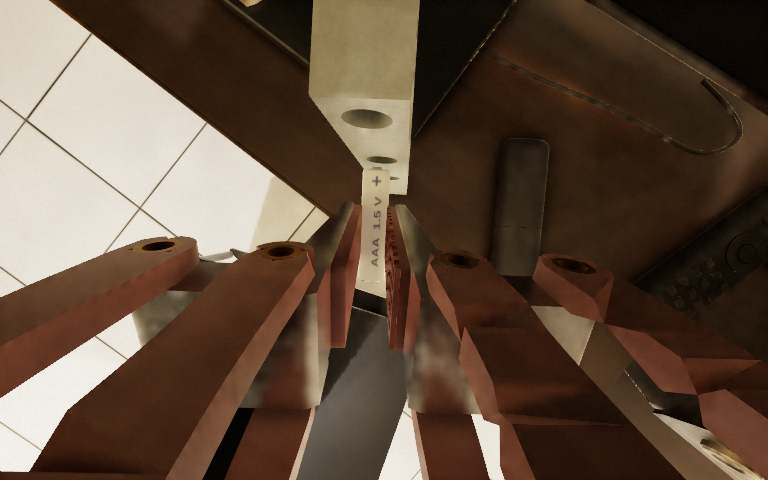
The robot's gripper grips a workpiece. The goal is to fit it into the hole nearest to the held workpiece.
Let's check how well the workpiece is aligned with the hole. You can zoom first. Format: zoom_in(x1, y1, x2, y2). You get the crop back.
zoom_in(310, 120, 470, 280)
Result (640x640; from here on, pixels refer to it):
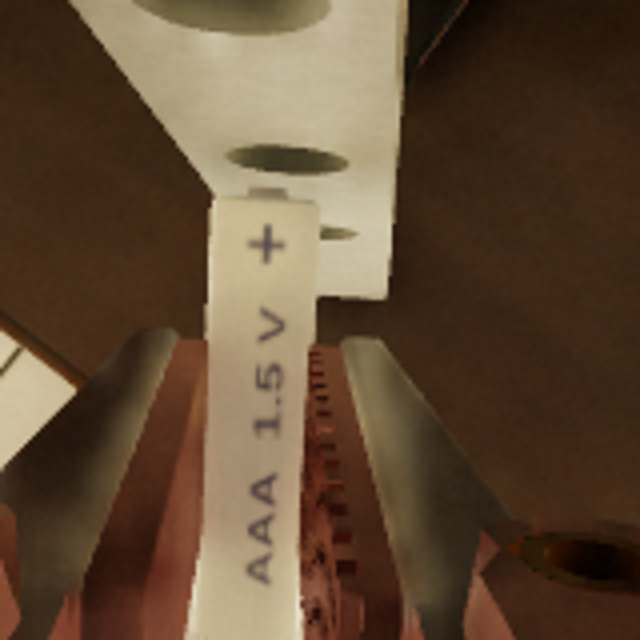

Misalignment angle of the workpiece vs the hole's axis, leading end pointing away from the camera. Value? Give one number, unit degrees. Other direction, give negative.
-8

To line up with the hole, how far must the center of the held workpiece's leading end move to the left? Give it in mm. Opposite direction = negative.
-2

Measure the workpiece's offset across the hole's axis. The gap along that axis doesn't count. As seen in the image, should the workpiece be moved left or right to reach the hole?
Right

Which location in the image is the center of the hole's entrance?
(287, 160)

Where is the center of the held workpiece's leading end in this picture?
(267, 187)

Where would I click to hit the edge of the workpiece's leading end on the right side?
(322, 190)

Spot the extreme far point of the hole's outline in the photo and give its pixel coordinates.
(286, 174)

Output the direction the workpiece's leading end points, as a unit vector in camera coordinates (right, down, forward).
[0.06, -0.98, -0.20]

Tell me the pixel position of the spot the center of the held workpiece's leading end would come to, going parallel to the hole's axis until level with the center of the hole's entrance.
(270, 155)
